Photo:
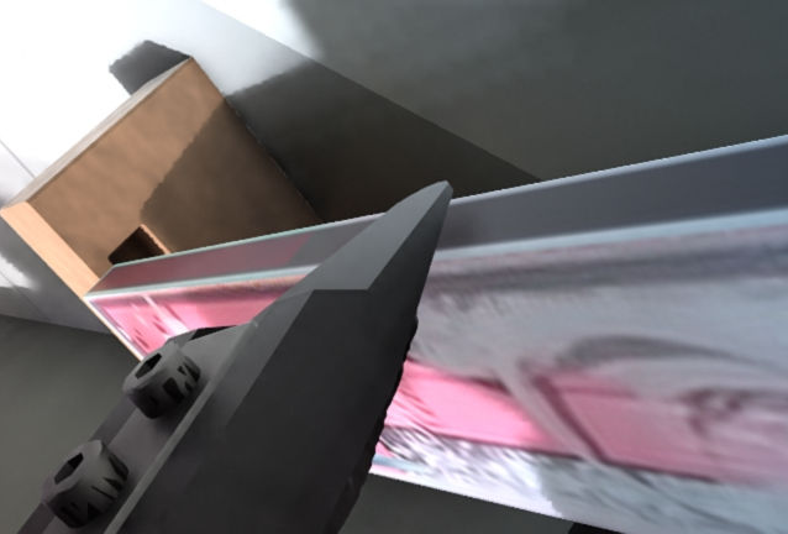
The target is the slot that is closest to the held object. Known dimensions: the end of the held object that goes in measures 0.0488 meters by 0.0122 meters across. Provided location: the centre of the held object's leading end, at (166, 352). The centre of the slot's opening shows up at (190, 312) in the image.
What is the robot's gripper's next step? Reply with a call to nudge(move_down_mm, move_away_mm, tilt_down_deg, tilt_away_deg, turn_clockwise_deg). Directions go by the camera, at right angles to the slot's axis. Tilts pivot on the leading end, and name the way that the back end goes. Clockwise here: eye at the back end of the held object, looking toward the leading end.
nudge(-10.8, 7.2, 3, -1, 0)
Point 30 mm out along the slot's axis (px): (242, 317)
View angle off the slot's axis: 22.9°
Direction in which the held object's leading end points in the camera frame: [-0.55, 0.06, 0.83]
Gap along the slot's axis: 7 mm
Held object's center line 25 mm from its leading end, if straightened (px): (209, 361)
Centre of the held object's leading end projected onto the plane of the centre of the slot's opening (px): (156, 350)
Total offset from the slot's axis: 13 mm
